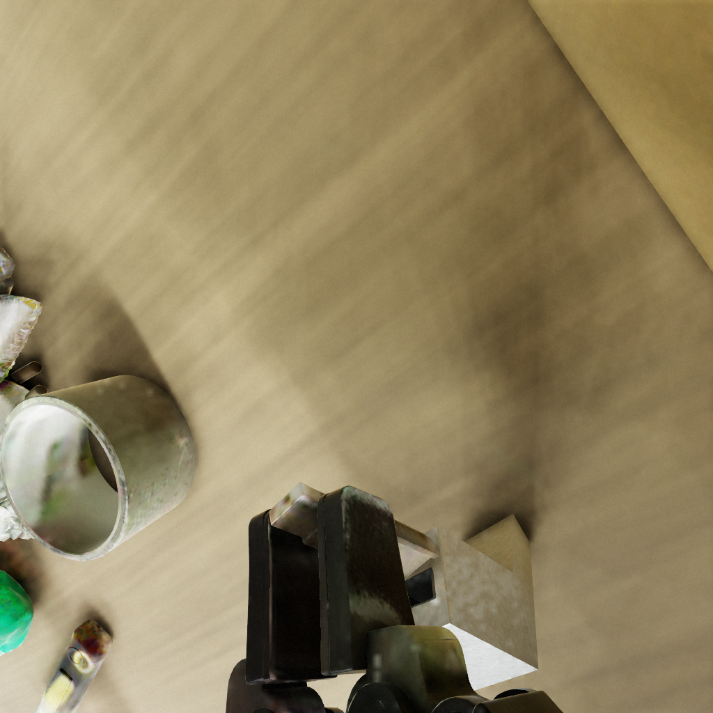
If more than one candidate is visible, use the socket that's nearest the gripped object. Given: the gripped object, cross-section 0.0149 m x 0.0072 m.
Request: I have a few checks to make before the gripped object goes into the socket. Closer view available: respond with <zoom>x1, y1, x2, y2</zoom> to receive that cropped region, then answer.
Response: <zoom>310, 450, 520, 660</zoom>
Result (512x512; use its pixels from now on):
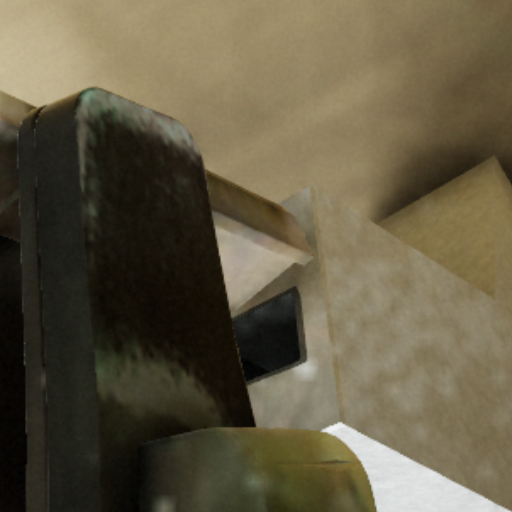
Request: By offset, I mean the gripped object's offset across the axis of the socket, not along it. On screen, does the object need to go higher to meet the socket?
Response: No
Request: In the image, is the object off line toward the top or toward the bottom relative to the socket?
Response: Toward the top
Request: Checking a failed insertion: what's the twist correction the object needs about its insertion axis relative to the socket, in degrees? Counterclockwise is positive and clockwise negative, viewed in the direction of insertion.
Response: -14°
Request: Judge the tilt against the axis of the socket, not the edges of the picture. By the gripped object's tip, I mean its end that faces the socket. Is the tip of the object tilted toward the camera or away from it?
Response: away
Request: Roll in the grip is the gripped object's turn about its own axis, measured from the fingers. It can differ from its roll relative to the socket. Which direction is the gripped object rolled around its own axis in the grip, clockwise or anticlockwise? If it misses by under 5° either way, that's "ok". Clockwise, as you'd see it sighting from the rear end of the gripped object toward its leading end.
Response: Anticlockwise
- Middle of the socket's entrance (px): [248, 348]
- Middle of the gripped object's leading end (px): [260, 267]
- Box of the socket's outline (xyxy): [202, 293, 299, 395]
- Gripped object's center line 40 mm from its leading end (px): [36, 171]
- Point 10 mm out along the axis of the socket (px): [191, 317]
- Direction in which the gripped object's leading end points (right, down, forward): [0.67, 0.50, 0.55]
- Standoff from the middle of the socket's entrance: 3.1 mm
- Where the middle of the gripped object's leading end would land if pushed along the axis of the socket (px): [277, 276]
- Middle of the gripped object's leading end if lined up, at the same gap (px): [231, 338]
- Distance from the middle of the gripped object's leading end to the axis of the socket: 9.0 mm
